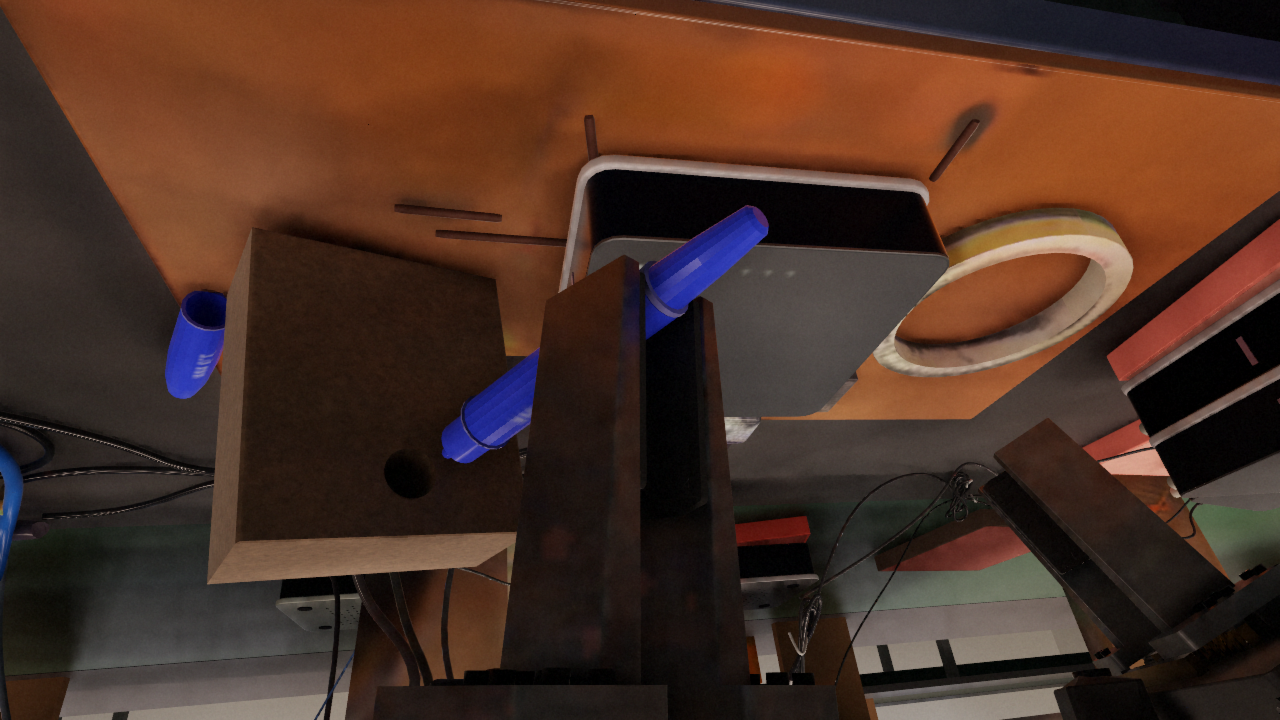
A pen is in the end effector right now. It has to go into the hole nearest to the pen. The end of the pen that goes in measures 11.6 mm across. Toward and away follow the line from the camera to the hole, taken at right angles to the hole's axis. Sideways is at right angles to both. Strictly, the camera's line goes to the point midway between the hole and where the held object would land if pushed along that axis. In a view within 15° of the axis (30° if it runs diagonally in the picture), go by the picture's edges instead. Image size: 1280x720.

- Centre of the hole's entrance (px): (410, 473)
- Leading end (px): (445, 454)
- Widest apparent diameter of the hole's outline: 53 px
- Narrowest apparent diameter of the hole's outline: 48 px
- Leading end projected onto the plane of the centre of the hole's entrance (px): (438, 461)
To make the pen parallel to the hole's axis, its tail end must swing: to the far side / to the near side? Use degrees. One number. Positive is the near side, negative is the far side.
7
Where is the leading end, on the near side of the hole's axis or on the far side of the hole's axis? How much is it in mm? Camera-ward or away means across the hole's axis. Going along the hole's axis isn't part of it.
Far side, 8 mm
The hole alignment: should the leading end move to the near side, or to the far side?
Near side
